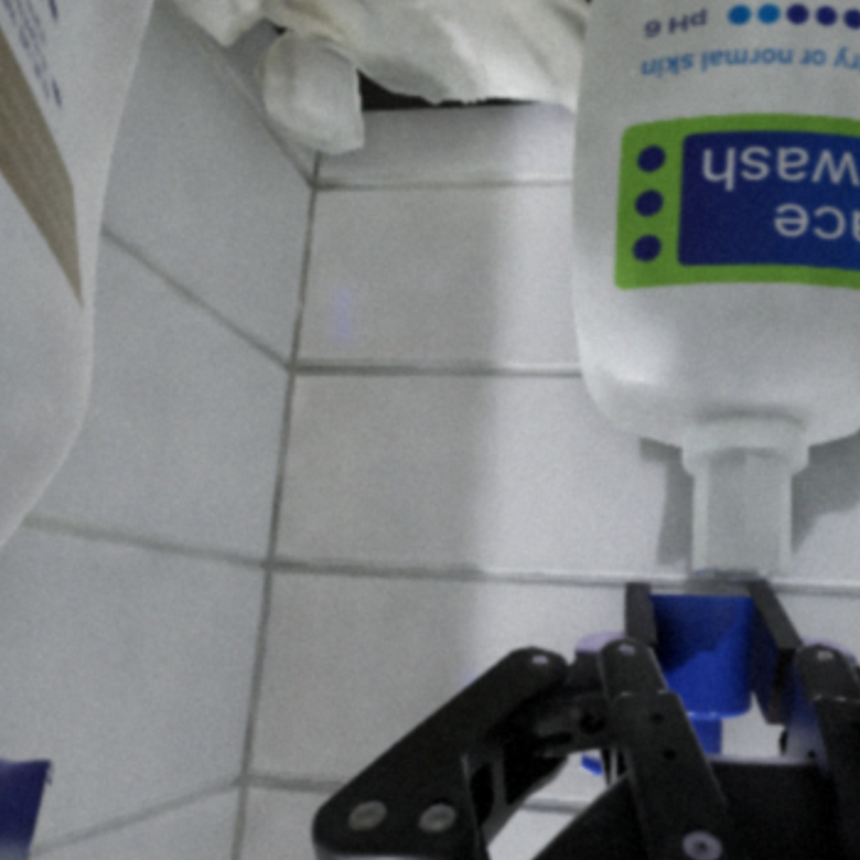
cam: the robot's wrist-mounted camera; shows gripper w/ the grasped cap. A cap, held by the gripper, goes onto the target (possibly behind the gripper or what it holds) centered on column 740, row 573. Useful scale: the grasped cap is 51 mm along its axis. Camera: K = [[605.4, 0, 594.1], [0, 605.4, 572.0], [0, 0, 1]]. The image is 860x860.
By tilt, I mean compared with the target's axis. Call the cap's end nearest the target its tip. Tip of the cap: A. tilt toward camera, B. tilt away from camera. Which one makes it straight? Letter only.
B
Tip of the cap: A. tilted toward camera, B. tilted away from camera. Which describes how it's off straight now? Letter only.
A
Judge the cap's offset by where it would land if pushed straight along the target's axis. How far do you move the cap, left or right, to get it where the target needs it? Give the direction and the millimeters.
10.7 mm right
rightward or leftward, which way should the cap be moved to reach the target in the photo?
rightward
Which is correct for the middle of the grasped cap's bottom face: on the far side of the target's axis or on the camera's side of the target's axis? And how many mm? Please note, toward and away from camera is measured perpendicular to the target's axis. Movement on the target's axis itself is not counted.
Unclear from this view: probably between 1.0 mm to the far side and 21.0 mm to the far side. I'd look again from closer, or from another side.
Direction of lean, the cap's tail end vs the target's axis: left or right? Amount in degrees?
right, 0.5°
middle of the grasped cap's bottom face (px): [699, 595]
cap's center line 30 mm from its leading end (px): [696, 704]
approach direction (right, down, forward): [0.05, -0.99, 0.12]
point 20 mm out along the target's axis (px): [738, 650]
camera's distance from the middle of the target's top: 16.3 cm
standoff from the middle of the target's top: 5.4 mm
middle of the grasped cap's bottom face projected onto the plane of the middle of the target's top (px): [699, 576]
